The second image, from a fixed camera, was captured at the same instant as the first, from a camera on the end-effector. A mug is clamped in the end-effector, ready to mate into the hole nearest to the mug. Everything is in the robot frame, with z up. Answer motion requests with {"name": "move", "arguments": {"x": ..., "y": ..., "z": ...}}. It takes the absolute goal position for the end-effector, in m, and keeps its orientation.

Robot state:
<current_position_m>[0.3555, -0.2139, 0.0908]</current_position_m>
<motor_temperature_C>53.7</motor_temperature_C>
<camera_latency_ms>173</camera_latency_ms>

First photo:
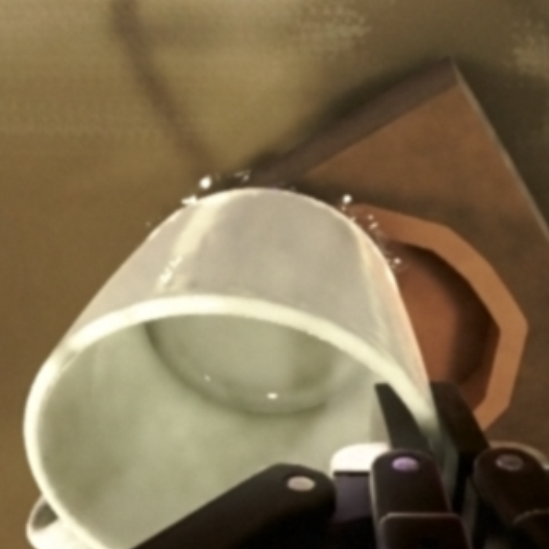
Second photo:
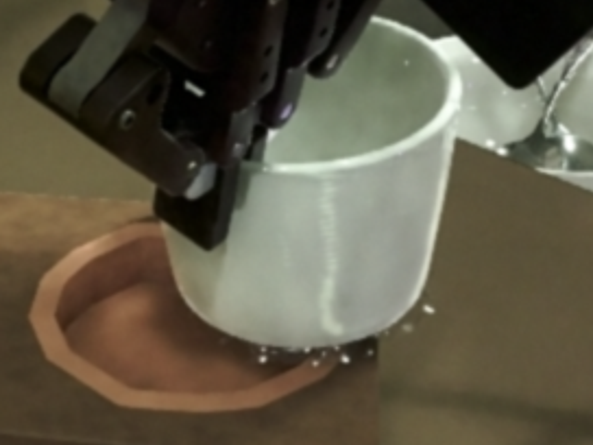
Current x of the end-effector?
0.3555
